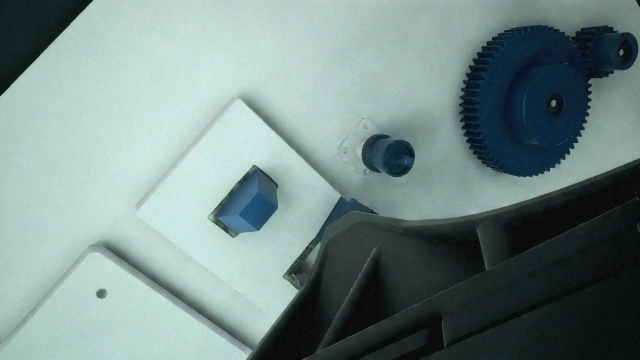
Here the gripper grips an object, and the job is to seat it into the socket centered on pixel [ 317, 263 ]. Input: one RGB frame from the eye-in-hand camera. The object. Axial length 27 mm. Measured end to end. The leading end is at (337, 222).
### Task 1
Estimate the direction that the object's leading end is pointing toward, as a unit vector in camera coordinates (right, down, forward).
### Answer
[-0.33, -0.22, 0.92]

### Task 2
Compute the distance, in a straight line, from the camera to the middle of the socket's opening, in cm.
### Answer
20.1 cm

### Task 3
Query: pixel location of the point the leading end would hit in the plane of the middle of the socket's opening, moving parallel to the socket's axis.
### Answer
(333, 220)

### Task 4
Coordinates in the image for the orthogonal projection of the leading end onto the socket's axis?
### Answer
(320, 265)

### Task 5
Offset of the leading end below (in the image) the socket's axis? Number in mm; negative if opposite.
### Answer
-16

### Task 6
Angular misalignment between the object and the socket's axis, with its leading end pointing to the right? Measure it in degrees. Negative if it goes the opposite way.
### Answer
3

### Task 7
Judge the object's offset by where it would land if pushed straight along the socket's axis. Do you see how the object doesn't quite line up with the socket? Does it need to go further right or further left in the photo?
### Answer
It needs to go further left.

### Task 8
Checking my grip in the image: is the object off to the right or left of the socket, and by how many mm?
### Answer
Right, 7 mm
